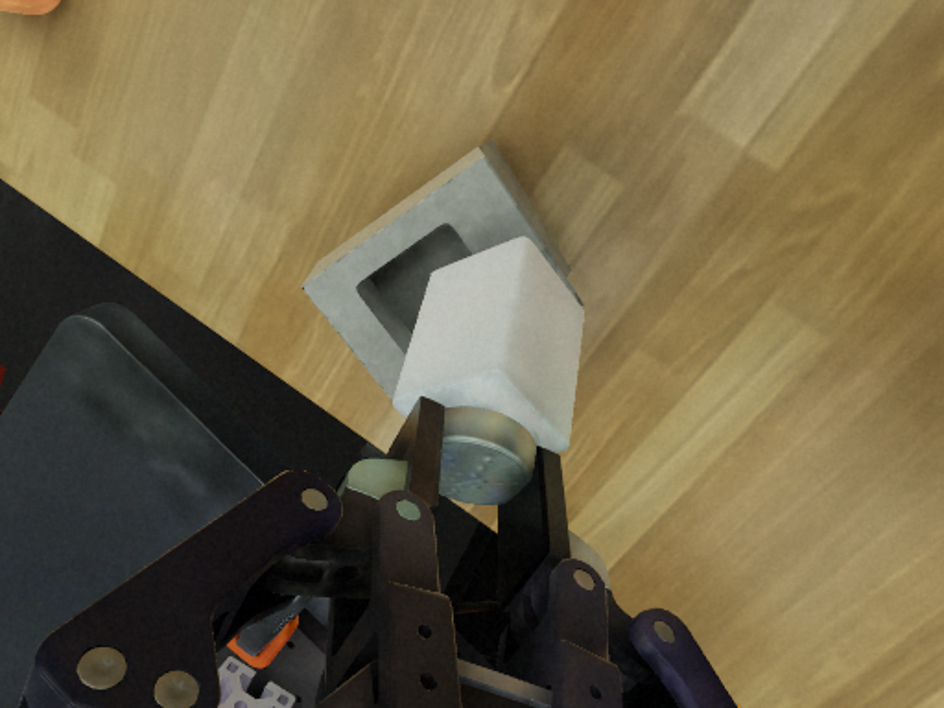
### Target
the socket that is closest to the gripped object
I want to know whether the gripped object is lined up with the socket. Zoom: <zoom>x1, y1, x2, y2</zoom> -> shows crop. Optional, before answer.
<zoom>230, 60, 750, 580</zoom>
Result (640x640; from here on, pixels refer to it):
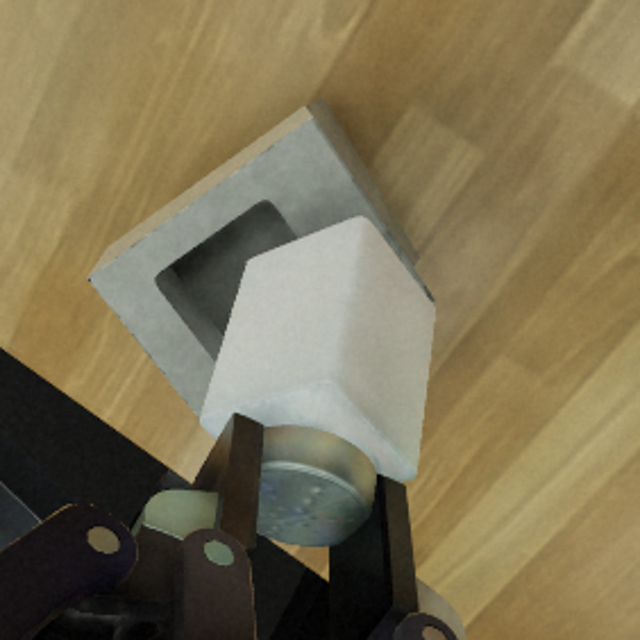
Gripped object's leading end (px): (342, 283)
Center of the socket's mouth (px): (251, 295)
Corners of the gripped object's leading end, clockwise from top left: (243, 257), (365, 208), (440, 309), (322, 346)
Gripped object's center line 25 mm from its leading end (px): (326, 360)
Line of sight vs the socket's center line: 15°
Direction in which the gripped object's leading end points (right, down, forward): [0.18, -0.75, 0.63]
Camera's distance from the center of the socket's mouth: 25.4 cm
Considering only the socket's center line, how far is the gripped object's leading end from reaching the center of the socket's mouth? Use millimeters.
Can't tell exactly from nearly end-on: probably 11 to 38 mm. A side view would help.
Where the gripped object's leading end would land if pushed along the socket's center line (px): (336, 266)
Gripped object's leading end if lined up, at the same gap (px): (251, 314)
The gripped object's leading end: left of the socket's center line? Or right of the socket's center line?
Right
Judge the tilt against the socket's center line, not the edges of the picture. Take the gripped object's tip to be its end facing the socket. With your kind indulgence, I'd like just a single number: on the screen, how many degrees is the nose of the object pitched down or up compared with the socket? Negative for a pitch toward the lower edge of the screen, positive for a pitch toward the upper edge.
+31°
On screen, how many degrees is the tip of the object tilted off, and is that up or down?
31°, up
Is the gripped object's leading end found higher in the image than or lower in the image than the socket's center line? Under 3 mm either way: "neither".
Higher
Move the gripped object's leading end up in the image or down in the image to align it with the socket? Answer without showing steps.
Down
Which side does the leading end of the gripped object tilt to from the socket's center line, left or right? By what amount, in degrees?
Right, 12°
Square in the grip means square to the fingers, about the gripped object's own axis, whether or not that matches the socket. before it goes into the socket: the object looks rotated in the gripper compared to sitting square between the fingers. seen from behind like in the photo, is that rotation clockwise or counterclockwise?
clockwise
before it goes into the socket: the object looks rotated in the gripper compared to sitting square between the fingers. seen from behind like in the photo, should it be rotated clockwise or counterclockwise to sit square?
counterclockwise
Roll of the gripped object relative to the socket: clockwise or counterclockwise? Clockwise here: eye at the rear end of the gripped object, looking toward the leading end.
Clockwise
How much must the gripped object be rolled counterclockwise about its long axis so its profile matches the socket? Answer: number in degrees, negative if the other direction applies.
2
